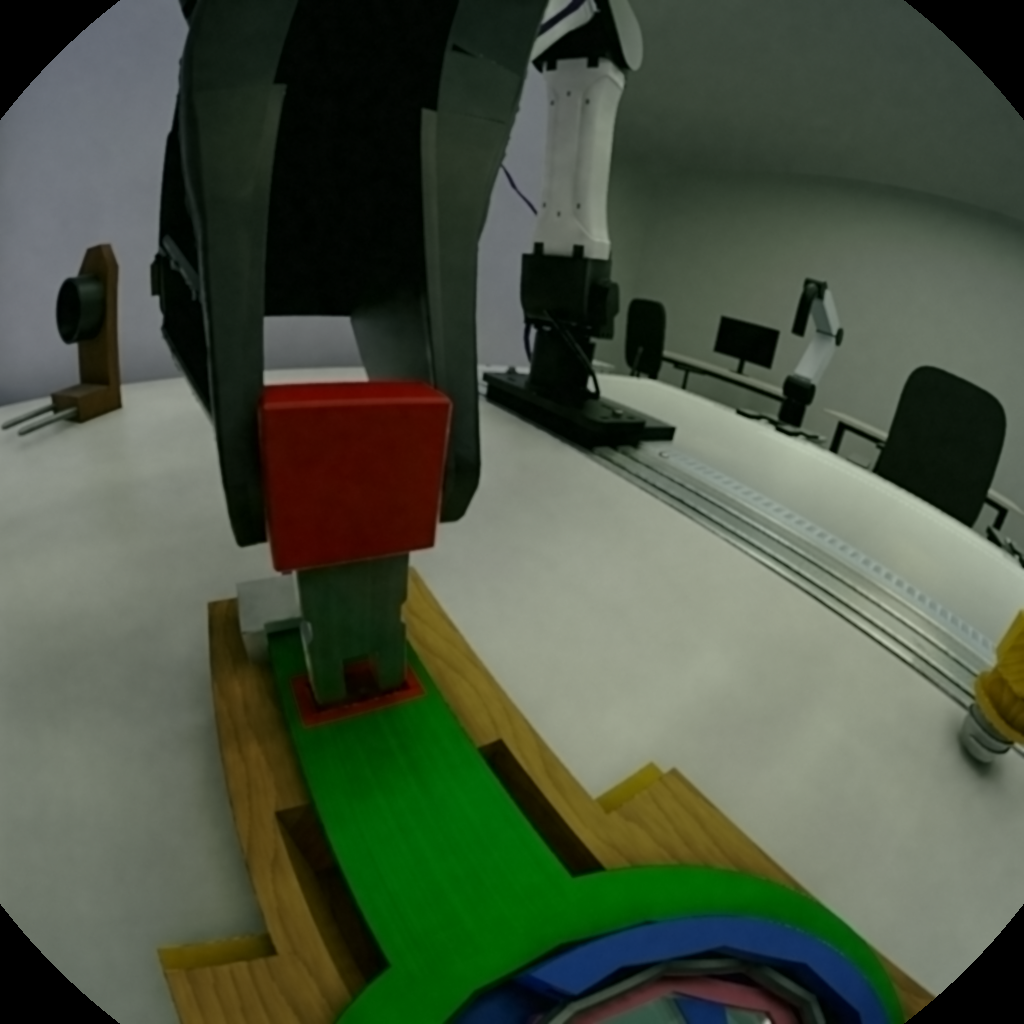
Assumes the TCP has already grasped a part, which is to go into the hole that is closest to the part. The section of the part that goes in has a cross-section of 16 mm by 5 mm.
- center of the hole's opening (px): [356, 687]
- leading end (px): [359, 694]
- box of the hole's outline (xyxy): [306, 663, 407, 712]
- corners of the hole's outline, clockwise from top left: [306, 685], [394, 663], [407, 687], [315, 712]
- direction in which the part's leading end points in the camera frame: [-0.17, 0.88, 0.44]
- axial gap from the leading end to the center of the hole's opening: 0.8 mm
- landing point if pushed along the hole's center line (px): [359, 696]
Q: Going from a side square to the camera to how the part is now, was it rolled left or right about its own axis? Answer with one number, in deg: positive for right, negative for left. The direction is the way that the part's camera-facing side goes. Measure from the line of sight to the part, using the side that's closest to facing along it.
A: +14
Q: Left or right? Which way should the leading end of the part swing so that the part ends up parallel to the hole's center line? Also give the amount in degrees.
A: right, 1°
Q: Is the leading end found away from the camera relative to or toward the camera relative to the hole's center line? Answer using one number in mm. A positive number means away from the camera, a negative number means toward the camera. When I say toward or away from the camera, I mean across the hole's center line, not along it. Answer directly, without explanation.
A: -2.3
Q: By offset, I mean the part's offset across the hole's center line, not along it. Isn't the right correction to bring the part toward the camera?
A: No
